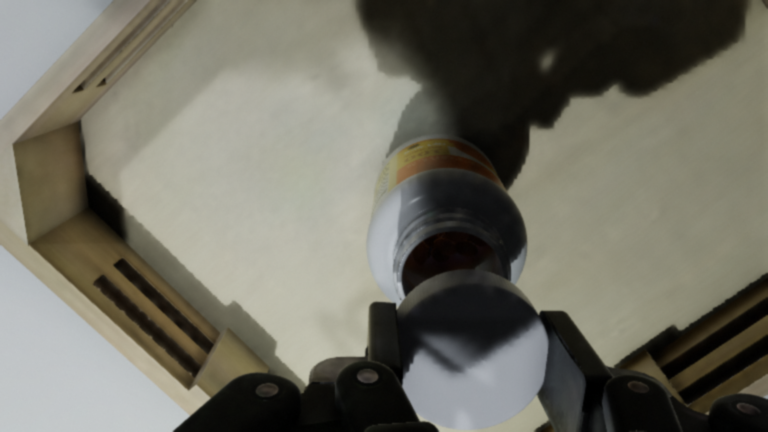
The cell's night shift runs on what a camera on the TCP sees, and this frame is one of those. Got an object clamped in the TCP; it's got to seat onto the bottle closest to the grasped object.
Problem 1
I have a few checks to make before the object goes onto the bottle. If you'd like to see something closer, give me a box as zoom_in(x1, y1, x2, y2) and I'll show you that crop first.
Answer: zoom_in(280, 122, 590, 432)
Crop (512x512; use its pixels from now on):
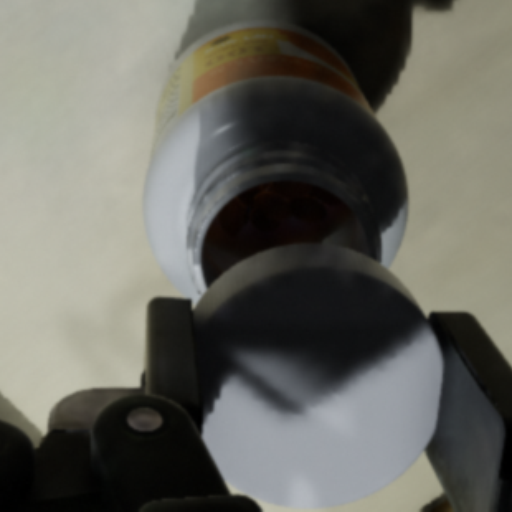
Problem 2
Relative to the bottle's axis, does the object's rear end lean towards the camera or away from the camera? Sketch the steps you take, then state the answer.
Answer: Leading end at (304, 361)
10 mm back along its center line: (313, 390)
If it were straight, that would be at (310, 393)
The difference has a component of 2.6 px towards the camera
At about 5.79 px/mm, that's 2.6 / 5.79 = 0.4 mm
Its rear end leans asin(0.4 / 10) = 2° that way, so its leading end points away from the camera
So: Towards
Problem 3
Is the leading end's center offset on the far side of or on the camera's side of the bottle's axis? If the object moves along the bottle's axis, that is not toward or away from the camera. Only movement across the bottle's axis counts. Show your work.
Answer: Leading end at (304, 361), bottle at (284, 259)
Gap along the axis ≈ 31.3 mm
Pushed straight on, it lands at (288, 280)
Its miss has a component of 20.4 px away from the camera
Scale that way ≈ 4.84 px/mm
Offset = 20.4 / 4.84 = 4.2 mm
So: Far side
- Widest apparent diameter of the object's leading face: 252 px
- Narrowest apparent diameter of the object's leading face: 229 px
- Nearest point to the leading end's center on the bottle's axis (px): (299, 338)
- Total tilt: 4°
